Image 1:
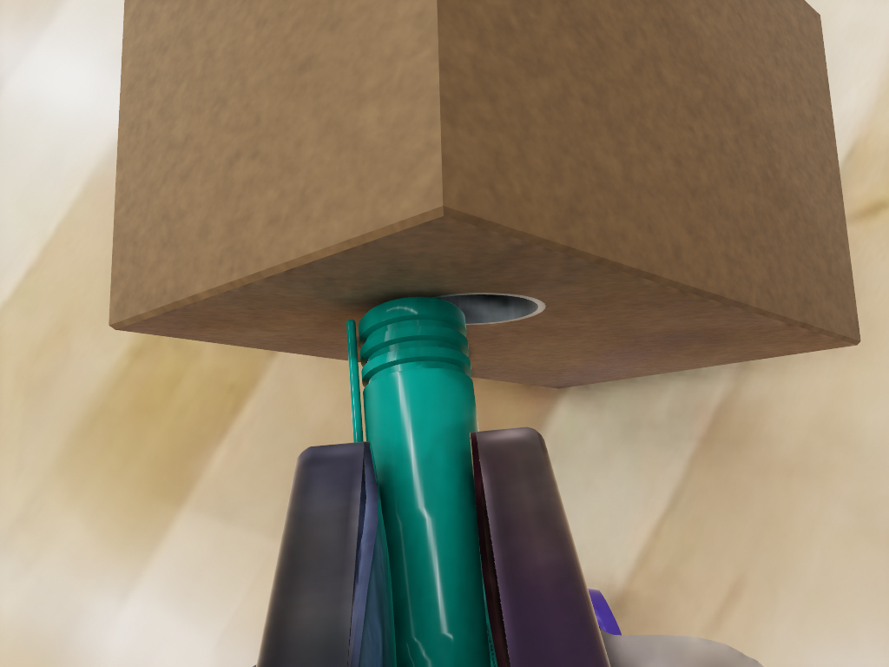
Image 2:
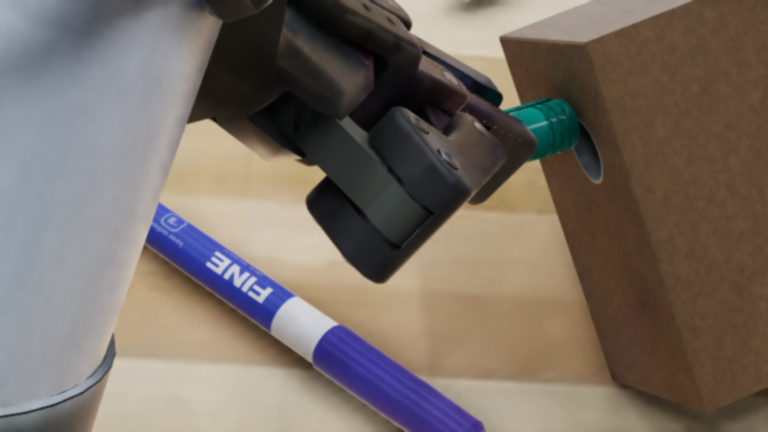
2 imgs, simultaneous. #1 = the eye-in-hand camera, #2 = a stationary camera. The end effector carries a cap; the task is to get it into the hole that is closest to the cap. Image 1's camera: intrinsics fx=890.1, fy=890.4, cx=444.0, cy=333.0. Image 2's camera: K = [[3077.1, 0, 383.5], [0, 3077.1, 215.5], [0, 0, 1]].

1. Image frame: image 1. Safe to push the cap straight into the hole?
No. Tilt the cap's rear end 5° left and 13° to the far side, pivoting on its leading end. Shift the cap 6.8 mm right and 2.8 mm to the far side. Then push it straight in.
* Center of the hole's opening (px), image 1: (464, 310)
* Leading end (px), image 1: (404, 319)
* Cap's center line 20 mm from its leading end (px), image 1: (423, 494)
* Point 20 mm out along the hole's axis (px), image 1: (470, 485)
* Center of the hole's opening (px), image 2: (583, 146)
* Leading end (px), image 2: (564, 121)
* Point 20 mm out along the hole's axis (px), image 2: (506, 177)
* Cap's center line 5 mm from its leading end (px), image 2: (546, 126)
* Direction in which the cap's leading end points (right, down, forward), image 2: [0.84, -0.27, 0.47]
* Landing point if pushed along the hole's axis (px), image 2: (570, 118)
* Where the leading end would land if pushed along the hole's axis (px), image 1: (404, 306)
